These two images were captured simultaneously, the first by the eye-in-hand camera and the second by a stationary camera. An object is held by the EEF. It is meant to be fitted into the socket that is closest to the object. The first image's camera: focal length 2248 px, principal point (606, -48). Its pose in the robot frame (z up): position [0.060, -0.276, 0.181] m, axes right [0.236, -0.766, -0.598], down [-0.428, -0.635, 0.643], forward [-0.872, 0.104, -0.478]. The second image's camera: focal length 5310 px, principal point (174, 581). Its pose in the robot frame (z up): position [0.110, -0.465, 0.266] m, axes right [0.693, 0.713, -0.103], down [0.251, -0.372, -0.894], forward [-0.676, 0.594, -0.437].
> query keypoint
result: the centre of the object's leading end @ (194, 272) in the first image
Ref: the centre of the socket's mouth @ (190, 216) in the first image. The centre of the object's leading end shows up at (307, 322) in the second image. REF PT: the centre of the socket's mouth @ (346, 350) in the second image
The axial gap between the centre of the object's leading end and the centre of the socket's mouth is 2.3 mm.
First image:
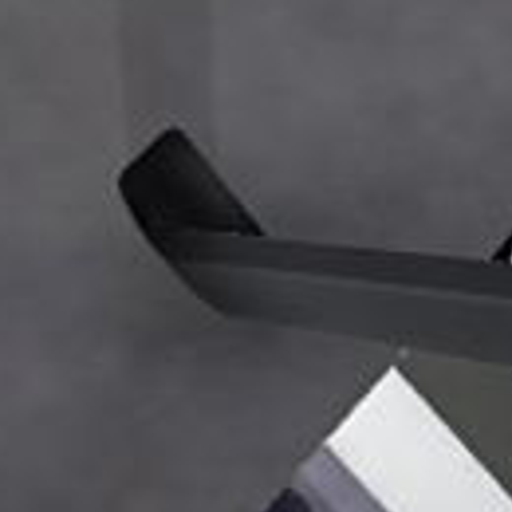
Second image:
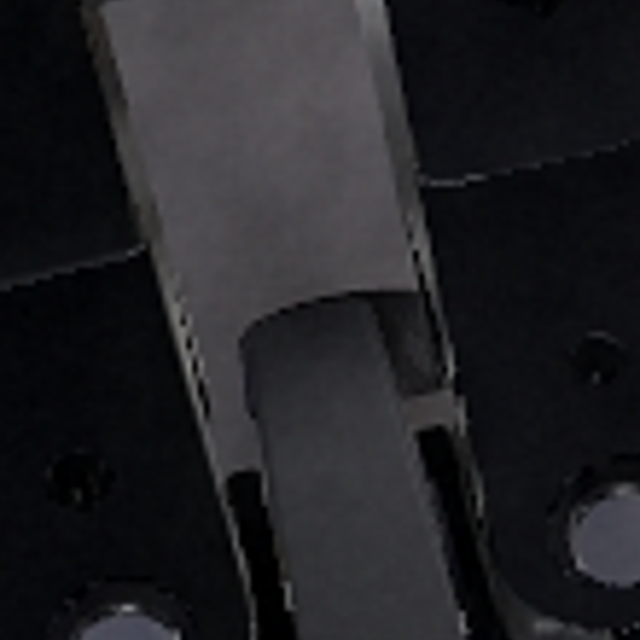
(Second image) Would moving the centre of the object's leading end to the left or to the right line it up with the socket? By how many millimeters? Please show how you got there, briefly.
Leading end at (307, 322), socket at (346, 350)
Gap along the axis ≈ 2.3 mm
Pushed straight in, it lands at (299, 309)
Its miss has a component of 47.7 px to the left
Scale that way ≈ 14.8 px/mm
Offset = 47.7 / 14.8 = 3.2 mm
Answer: 3.2 mm right

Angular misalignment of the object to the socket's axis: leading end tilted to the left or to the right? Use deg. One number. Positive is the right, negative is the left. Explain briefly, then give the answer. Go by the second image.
Leading end at (307, 322)
30 mm back along its center line: (364, 566)
If it were straight, that would be at (430, 504)
The difference has a component of 62.7 px to the left
At about 16.1 px/mm, that's 62.7 / 16.1 = 3.9 mm
Its back end leans asin(3.9 / 30) = 7° that way, so its leading end points to the right
Answer: 7

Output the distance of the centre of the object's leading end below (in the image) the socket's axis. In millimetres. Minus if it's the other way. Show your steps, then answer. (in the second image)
Leading end at (307, 322), socket at (346, 350)
Gap along the axis ≈ 2.3 mm
Pushed straight in, it lands at (299, 309)
Its miss has a component of 45.3 px toward the top of the picture
Scale that way ≈ 14.13 px/mm
Offset = 45.3 / 14.13 = 3.2 mm
Answer: -3.2

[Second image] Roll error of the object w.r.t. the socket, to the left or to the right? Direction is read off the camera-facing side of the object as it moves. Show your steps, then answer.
Across its leading end, its midline runs from (244, 338) to (370, 306)
Matched to the socket, that would run from (243, 329) to (372, 315)
So it's rolled about 9° to the left
Answer: left

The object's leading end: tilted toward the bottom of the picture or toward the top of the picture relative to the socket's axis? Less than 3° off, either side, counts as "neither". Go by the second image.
up

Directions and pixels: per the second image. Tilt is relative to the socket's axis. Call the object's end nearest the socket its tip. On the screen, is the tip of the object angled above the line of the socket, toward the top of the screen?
Yes

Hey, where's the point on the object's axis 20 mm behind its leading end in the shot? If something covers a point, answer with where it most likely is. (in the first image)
(353, 296)

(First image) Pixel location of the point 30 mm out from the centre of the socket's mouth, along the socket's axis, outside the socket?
(374, 239)

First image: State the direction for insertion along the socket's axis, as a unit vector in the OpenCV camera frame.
[-0.60, 0.04, 0.80]

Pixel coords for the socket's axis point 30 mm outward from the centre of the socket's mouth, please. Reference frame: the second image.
(470, 532)

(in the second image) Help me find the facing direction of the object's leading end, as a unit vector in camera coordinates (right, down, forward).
[-0.09, -0.53, 0.84]

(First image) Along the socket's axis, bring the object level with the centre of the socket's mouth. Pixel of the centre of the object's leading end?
(181, 270)
